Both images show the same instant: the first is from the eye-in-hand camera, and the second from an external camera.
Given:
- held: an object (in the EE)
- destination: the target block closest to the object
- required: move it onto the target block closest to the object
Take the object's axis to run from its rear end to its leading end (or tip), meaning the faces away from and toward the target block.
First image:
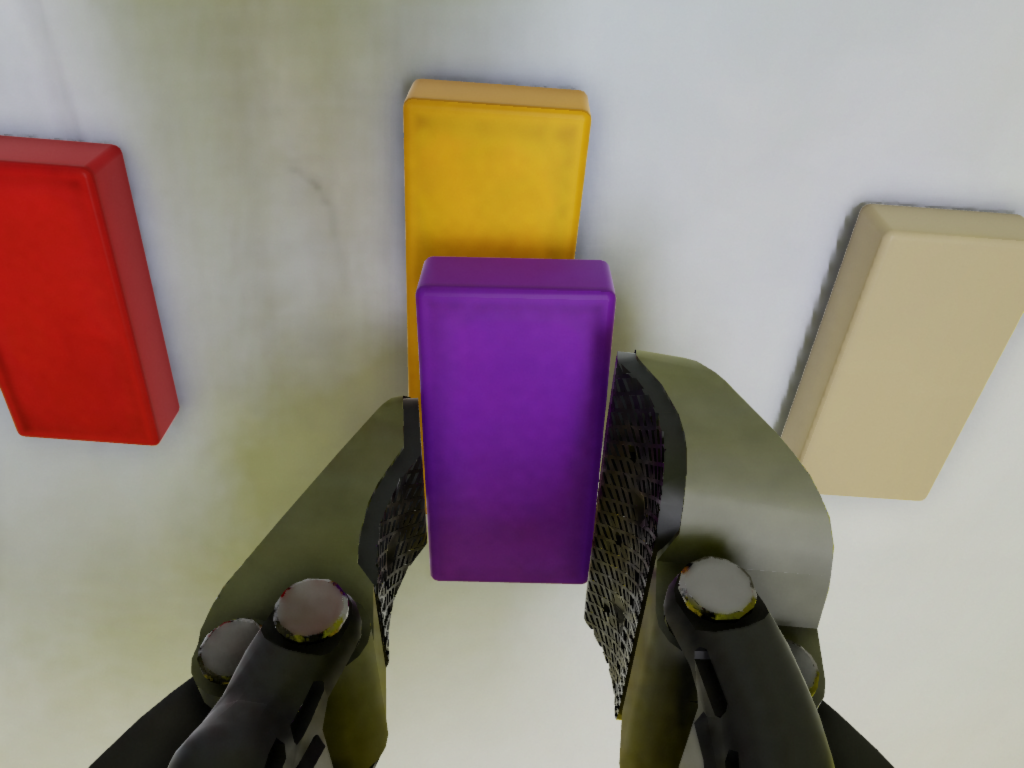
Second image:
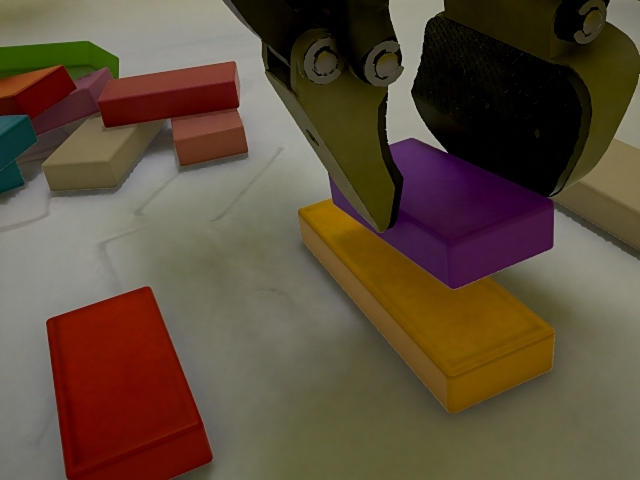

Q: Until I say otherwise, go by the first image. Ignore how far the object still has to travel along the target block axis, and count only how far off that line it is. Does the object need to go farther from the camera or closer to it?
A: Closer to the camera, by 5.2 mm.
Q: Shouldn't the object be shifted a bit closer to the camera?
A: Yes
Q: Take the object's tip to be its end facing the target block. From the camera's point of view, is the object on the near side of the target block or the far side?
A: The far side.
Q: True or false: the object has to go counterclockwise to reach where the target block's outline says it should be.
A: False.
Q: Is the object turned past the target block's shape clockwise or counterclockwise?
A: counterclockwise
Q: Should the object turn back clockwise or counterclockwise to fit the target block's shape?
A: clockwise
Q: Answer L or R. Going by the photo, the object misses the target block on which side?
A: R
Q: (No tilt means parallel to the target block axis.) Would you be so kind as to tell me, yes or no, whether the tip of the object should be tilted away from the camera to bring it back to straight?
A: No
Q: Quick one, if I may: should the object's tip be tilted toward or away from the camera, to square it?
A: Toward
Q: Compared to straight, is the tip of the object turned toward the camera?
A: No
